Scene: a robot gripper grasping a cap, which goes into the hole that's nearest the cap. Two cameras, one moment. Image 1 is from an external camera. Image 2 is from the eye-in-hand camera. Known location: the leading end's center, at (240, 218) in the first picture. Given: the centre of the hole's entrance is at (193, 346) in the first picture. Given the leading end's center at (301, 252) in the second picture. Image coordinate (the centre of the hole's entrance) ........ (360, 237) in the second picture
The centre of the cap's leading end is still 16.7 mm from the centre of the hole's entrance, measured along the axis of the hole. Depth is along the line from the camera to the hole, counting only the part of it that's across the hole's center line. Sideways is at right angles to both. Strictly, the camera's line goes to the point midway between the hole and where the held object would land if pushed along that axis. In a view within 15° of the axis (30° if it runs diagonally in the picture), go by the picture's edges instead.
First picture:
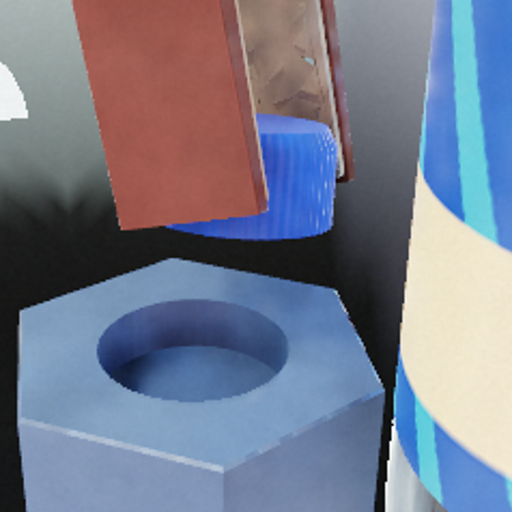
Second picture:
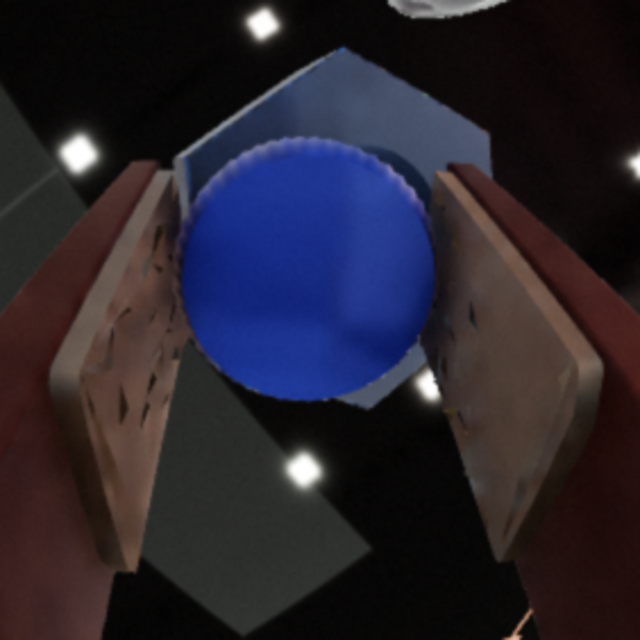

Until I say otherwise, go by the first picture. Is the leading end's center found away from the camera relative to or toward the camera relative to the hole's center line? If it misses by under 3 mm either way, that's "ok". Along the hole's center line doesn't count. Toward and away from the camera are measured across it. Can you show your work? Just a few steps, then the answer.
The first picture: leading end at (240, 218), hole at (193, 346)
The second picture: leading end at (301, 252), hole at (360, 237)
Let g be the gap along the axis, d the offset away from the first picture's camera, and s the offset to the right in the first picture
s ≈ 7.5 mm
In the first picture it looks 21.2 mm out along the axis: 0.85 g + 0.53 d - 0.01 s = 21.2
In the second picture it looks -6.8 mm out along the axis: 0.4 g - 0.64 d - 0.65 s = -6.8
Solving: g = 16.7 mm, d = 13.4 mm
Final answer: away

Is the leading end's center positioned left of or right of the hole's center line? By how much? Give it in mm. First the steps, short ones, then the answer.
Leading end at (240, 218), hole at (193, 346)
Gap along the axis ≈ 16.7 mm
Pushed straight in, it lands at (238, 305)
Its miss has a component of 44.7 px right
Scale that way ≈ 5.96 px/mm
Offset = 44.7 / 5.96 = 7.5 mm
Final answer: right, 7.5 mm

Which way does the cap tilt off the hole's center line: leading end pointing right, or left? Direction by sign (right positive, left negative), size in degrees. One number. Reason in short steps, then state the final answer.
Leading end at (240, 218)
10 mm back along its center line: (243, 158)
If it were straight, that would be at (241, 162)
The difference has a component of 2.7 px right
At about 6.15 px/mm, that's 2.7 / 6.15 = 0.4 mm
Its rear end leans asin(0.4 / 10) = 2° that way, so its leading end points left
Final answer: -2

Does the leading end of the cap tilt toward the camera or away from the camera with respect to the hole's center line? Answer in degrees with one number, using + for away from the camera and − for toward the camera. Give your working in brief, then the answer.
Leading end at (240, 218)
10 mm back along its center line: (243, 158)
If it were straight, that would be at (241, 162)
The difference has a component of 5.6 px away from the camera
At about 2.38 px/mm, that's 5.6 / 2.38 = 2.4 mm
Its rear end leans asin(2.4 / 10) = 14° that way, so its leading end points toward the camera
Final answer: -14
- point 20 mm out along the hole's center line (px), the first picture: (193, 236)
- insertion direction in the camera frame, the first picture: [-0.04, 0.87, 0.49]
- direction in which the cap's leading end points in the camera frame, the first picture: [-0.07, 0.96, 0.27]
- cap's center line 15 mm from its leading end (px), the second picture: (309, 283)
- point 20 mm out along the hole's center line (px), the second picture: (416, 255)
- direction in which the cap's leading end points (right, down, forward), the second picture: [-0.02, -0.20, 0.98]
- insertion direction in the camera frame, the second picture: [-0.25, -0.13, 0.96]
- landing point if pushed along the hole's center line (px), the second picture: (271, 236)

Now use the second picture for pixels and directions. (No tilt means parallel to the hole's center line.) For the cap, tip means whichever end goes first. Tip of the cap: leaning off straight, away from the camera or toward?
Away
